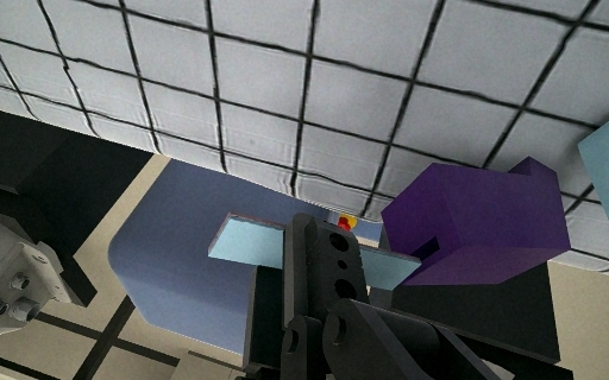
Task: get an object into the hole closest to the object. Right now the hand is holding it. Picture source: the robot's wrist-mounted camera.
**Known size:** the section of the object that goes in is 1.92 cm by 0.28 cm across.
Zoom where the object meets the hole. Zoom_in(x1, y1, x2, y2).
zoom_in(200, 130, 450, 380)
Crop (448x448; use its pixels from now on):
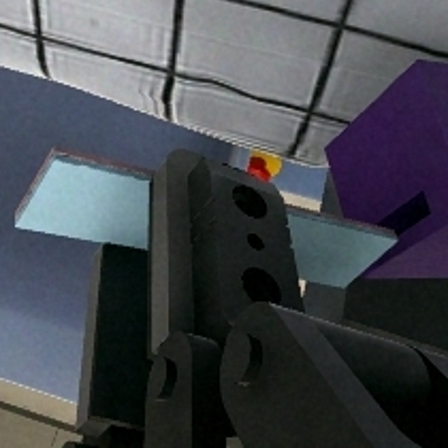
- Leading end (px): (368, 259)
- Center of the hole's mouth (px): (396, 223)
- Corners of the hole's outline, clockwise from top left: (365, 231), (422, 190), (431, 213), (371, 252)
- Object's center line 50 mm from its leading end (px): (166, 216)
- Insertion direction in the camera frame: [0.92, 0.08, 0.38]
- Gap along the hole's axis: 5 mm
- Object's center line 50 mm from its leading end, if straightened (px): (152, 260)
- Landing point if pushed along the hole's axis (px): (387, 259)

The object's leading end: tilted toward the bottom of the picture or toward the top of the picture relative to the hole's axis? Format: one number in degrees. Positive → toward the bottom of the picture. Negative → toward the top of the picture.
10

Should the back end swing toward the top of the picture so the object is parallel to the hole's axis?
No

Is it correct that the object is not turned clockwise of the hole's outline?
Yes

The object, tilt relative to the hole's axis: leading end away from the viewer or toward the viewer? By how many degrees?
Away, 5 degrees

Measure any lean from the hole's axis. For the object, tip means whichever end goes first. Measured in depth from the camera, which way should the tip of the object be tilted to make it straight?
Toward the camera

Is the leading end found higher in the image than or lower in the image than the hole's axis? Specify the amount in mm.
Lower, 8 mm

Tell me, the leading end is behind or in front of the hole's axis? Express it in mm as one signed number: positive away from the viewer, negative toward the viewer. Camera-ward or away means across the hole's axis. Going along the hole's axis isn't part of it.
3
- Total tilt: 11 degrees
